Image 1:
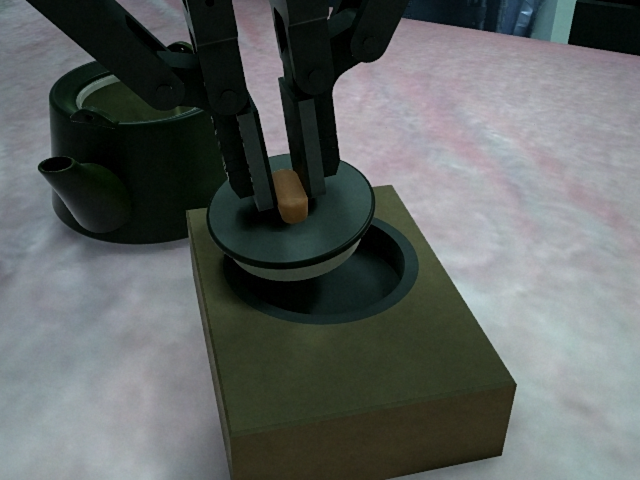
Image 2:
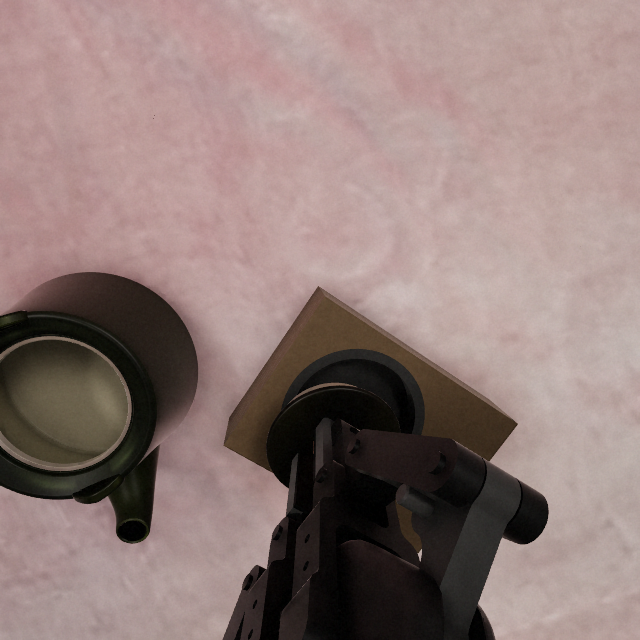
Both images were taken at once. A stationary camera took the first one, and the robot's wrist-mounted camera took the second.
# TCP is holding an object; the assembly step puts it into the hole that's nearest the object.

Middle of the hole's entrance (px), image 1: (320, 259)
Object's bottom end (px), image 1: (294, 232)
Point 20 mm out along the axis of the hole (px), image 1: (321, 212)
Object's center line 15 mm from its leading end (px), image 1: (289, 200)
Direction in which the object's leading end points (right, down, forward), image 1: [0.09, 0.72, 0.69]
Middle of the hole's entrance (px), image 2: (353, 419)
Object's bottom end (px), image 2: (330, 428)
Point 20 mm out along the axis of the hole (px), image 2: (361, 438)
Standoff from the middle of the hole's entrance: 6.8 mm
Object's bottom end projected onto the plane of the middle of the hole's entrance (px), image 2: (328, 422)
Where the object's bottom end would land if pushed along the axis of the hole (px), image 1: (294, 247)
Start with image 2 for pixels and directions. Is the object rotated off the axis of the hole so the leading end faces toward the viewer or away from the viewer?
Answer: Toward
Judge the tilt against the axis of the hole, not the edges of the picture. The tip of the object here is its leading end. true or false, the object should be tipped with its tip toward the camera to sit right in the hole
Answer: false
